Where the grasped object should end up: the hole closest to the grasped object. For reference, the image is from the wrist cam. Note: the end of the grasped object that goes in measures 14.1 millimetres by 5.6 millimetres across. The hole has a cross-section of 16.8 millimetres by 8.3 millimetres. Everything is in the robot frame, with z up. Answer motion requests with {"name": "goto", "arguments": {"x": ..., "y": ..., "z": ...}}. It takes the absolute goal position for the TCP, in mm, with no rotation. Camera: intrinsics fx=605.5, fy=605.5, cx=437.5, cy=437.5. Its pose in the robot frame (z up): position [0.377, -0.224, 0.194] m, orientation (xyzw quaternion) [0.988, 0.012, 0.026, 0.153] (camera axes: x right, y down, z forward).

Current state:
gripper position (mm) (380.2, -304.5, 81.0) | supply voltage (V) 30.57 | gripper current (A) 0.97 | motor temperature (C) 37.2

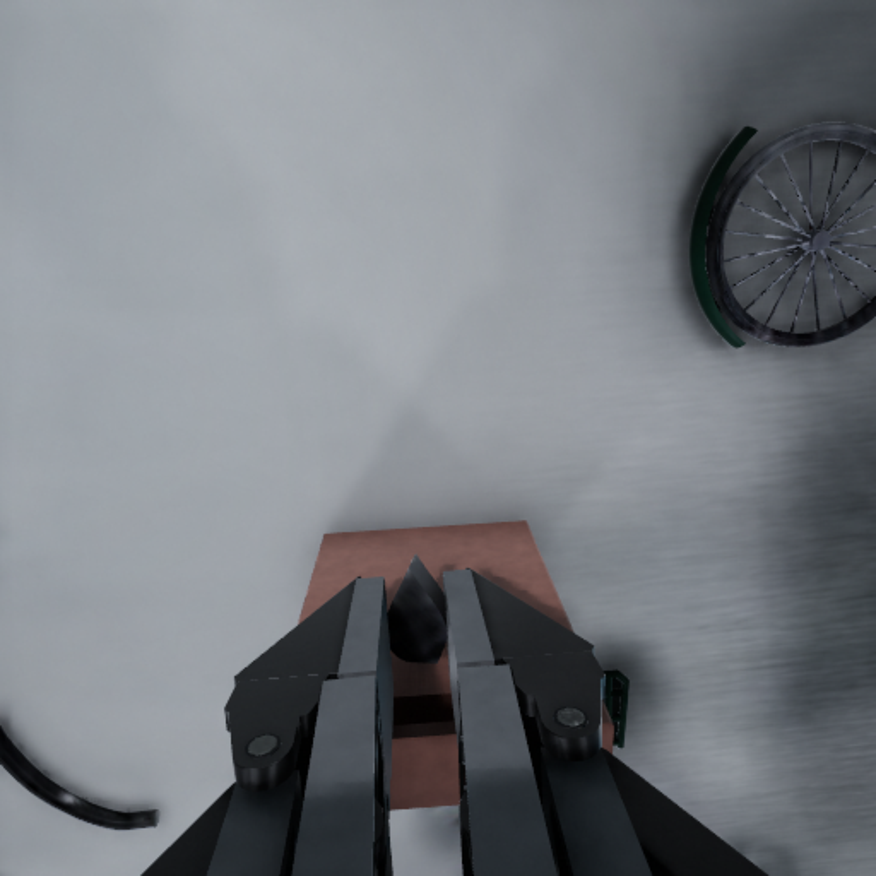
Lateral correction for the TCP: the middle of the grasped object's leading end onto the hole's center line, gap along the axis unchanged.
{"name": "goto", "arguments": {"x": 380.2, "y": -304.5, "z": 90.3}}

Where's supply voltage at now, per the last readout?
30.57 V
